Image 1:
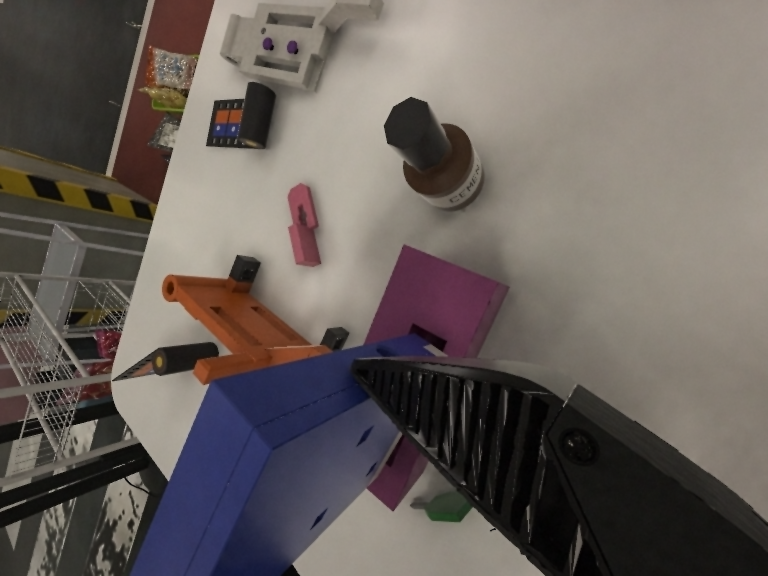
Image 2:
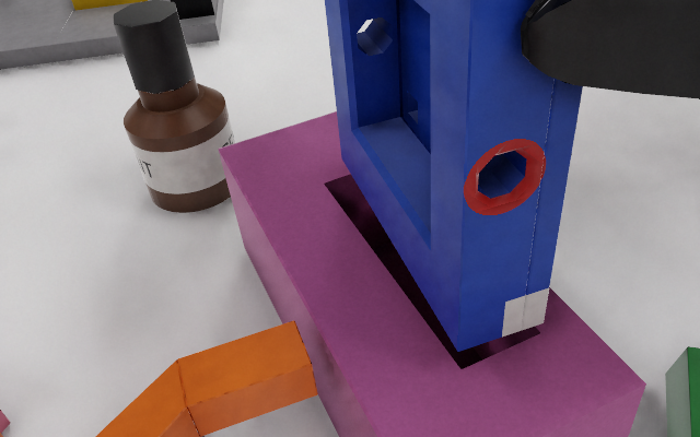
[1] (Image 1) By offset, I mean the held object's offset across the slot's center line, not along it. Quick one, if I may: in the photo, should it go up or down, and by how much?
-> Up, 3.1 mm

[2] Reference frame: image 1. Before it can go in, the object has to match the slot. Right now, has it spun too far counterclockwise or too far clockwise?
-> clockwise
